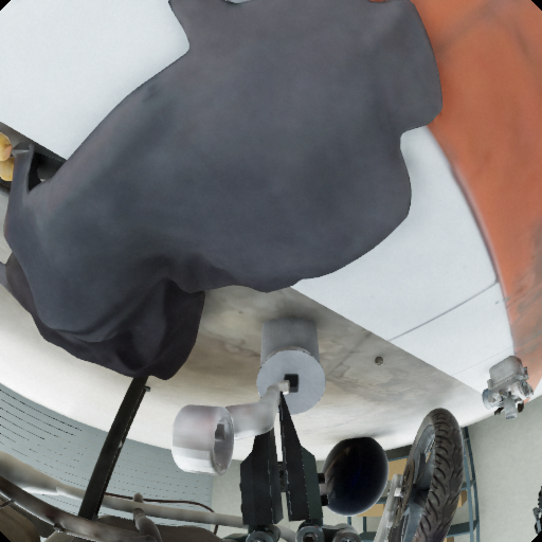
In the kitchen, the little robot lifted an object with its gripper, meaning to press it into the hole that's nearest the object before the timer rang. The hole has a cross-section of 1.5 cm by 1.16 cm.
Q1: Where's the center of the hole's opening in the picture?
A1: (291, 383)
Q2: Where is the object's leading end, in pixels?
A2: (285, 387)
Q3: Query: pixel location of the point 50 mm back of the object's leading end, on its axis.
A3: (284, 392)
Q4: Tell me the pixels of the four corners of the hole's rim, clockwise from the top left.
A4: (284, 373), (299, 373), (298, 392), (283, 392)
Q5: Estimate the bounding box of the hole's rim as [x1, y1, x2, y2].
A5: [283, 373, 299, 392]
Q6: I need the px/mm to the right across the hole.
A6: 1.3
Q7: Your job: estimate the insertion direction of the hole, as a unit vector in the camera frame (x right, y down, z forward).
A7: [0.05, 0.20, 0.98]
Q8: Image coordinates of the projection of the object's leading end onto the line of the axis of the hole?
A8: (291, 383)
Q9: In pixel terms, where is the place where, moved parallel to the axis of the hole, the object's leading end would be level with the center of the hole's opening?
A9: (285, 386)
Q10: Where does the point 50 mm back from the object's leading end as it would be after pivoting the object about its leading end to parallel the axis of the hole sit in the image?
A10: (285, 407)
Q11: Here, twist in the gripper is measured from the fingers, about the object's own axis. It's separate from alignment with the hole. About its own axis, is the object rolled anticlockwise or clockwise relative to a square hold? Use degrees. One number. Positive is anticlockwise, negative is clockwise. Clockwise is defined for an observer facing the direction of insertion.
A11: -5
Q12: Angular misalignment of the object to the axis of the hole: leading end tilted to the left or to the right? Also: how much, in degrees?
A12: 0°
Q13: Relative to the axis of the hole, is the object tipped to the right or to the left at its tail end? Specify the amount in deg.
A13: 0°
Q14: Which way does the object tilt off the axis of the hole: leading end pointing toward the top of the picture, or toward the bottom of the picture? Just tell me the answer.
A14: Down
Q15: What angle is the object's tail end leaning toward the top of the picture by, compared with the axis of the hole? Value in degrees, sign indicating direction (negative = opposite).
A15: 11
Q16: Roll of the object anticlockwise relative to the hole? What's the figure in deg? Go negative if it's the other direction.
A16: 4
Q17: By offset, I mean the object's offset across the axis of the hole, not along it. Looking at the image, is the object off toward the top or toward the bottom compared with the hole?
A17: It's off toward the bottom of the image.
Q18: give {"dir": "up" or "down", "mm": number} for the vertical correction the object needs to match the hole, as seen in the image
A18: {"dir": "up", "mm": 2.5}
